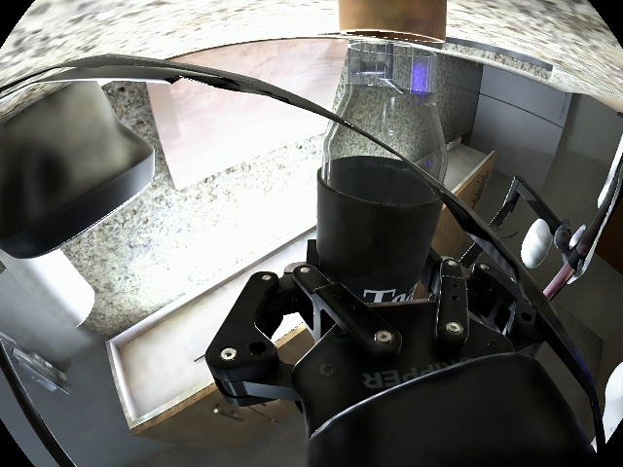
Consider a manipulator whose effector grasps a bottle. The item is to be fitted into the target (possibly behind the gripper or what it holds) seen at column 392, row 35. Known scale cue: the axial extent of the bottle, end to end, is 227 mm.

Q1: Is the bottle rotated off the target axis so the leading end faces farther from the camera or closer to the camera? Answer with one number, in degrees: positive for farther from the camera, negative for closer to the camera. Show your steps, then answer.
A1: Leading end at (392, 49)
50 mm back along its center line: (385, 151)
If it were straight, that would be at (386, 147)
The difference has a component of 4.7 px closer to the camera
At about 0.73 px/mm, that's 4.7 / 0.73 = 6.4 mm
Its back end leans asin(6.4 / 50) = 7° that way, so its leading end points farther from the camera
Answer: 7
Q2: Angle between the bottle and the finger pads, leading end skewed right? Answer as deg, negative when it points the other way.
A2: 1
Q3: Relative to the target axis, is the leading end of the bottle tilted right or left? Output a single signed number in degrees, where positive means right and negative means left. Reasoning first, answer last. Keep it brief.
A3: Leading end at (392, 49)
50 mm back along its center line: (385, 151)
If it were straight, that would be at (386, 147)
The difference has a component of 0.7 px left
At about 1.98 px/mm, that's 0.7 / 1.98 = 0.4 mm
Its back end leans asin(0.4 / 50) = 0° that way
Answer: 0
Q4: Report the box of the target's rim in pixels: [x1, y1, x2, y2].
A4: [344, 30, 440, 41]
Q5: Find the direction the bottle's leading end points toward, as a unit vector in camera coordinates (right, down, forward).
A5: [-0.01, -0.82, -0.58]
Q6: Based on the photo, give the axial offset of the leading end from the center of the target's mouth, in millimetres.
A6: 6.9
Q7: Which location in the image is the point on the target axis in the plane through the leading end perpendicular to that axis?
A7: (392, 49)
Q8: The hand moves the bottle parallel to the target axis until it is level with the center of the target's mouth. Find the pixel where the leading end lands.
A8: (392, 35)
